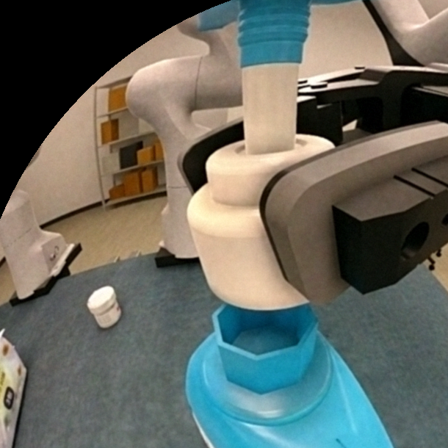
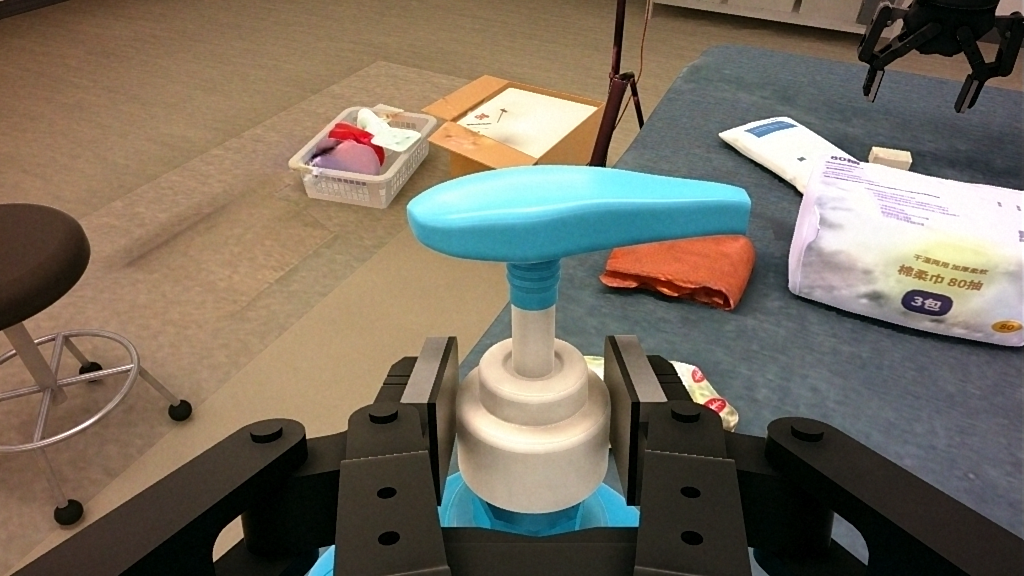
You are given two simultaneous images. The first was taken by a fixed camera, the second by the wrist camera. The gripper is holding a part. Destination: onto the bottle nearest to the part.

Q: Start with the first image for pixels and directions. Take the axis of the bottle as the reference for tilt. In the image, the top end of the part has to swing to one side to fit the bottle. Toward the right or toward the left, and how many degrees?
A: Toward the right, 8°

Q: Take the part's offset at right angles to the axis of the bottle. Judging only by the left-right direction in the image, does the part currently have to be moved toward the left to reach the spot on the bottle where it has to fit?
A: Yes

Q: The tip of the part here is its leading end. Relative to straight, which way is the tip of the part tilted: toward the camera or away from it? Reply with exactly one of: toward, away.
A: away

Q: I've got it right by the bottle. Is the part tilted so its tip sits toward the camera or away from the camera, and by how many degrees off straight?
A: Tip away from the camera, 7°

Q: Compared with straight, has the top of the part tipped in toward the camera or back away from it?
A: It has tipped 7 degrees in toward the camera.

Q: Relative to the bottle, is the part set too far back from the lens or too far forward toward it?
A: Too far back from the lens, 2.5 mm.

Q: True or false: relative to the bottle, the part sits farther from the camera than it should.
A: True
